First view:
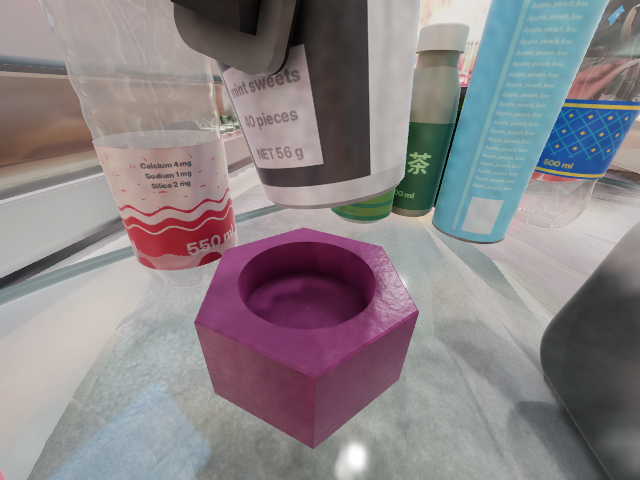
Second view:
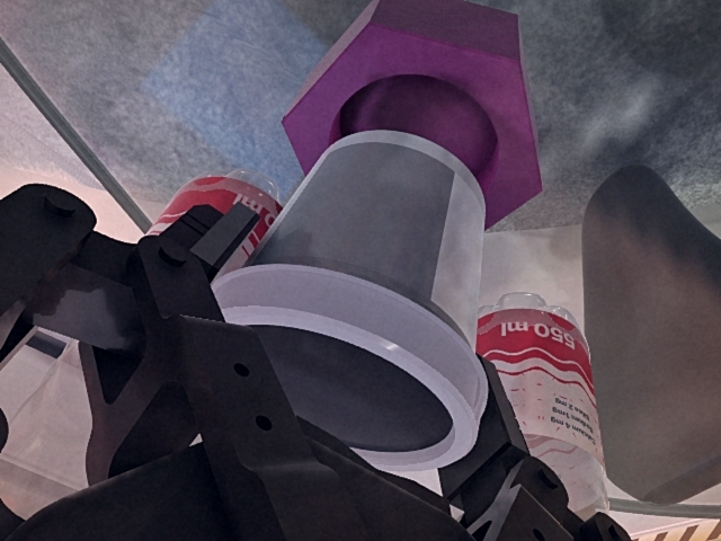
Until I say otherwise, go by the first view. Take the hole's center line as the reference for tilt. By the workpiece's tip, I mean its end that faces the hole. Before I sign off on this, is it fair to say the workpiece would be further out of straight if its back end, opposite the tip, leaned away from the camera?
Yes

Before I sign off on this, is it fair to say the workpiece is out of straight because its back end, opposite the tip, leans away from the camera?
Yes

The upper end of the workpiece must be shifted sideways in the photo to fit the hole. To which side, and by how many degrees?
Right, 11.2°

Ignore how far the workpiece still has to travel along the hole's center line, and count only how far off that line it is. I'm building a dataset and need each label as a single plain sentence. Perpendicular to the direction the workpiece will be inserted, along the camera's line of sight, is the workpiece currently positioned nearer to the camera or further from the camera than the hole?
It is positioned further from the camera.

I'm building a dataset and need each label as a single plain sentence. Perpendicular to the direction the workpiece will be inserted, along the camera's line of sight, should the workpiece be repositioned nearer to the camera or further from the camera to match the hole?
It should be repositioned nearer to the camera.

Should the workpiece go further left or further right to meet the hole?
left

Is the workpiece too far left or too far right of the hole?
right

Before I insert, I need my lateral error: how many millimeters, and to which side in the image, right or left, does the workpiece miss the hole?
9.5 mm, right
